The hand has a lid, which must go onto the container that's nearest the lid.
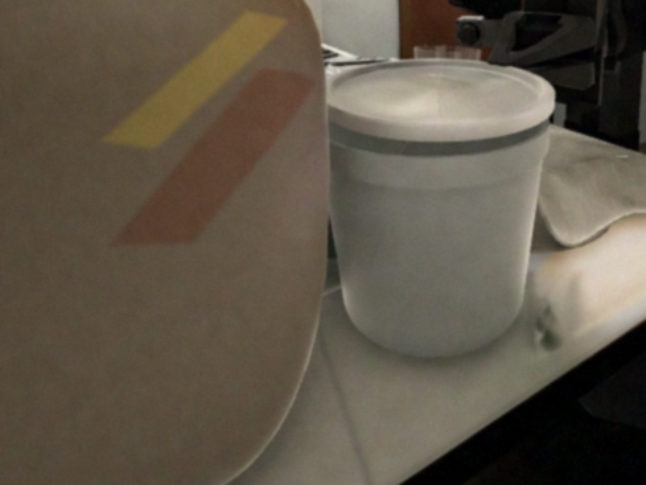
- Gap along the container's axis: 6.9 mm

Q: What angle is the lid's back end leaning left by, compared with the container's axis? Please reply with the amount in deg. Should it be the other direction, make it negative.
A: -1

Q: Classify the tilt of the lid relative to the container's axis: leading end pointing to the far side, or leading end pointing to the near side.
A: Far side

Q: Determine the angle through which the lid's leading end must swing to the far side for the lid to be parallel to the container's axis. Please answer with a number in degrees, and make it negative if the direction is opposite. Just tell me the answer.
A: -4
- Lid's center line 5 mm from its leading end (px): (436, 85)
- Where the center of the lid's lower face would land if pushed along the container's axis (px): (436, 107)
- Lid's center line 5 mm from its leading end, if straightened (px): (436, 85)
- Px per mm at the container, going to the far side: 0.6
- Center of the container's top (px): (431, 112)
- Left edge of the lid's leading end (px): (322, 94)

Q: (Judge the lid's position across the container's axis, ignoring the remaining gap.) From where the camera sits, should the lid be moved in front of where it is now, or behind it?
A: in front

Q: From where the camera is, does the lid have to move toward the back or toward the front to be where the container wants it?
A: front
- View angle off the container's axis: 74°
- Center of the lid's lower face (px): (436, 94)
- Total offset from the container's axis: 10.6 mm
